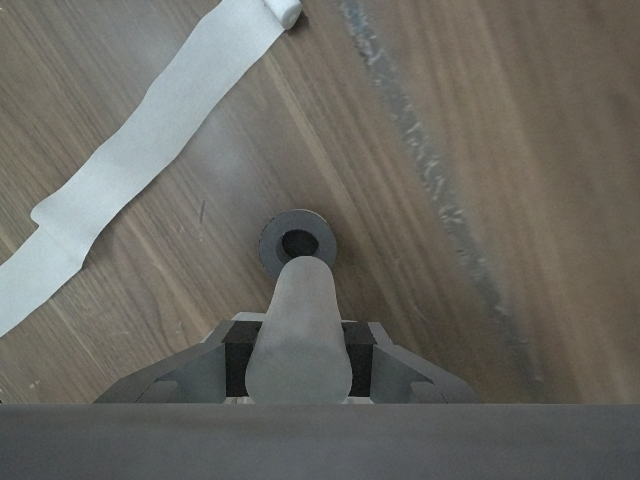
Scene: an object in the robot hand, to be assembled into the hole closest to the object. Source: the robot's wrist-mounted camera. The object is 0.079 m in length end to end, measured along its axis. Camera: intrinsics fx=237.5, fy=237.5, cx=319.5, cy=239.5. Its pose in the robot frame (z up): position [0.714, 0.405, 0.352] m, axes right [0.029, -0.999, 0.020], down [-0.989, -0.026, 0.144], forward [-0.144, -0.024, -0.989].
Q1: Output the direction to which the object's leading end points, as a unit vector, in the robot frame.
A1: [0.08, 0.01, -1.00]

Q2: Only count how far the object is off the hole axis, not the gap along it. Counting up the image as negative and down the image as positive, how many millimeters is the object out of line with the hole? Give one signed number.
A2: +11.3 mm

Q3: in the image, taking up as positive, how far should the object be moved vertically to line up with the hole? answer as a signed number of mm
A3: +11.3 mm

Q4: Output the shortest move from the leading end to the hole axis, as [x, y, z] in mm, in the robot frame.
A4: [11.1, 7.8, 0.0]

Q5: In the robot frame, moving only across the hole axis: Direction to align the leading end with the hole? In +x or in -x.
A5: +x

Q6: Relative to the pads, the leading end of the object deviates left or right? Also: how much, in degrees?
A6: 0°

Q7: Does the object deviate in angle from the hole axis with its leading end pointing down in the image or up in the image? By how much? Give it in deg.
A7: 5° up

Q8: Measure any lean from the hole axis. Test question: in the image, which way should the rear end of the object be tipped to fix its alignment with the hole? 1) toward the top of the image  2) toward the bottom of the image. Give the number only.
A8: 1
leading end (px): [306, 277]
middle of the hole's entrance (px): [297, 249]
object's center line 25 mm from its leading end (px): [305, 296]
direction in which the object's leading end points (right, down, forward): [-0.03, -0.23, 0.97]

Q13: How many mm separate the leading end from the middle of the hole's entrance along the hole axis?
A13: Can't tell exactly when looking along the axis: about 20 to 38 mm. A look from the side would help.
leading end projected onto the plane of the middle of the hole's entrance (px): [308, 264]
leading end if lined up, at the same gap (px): [293, 259]
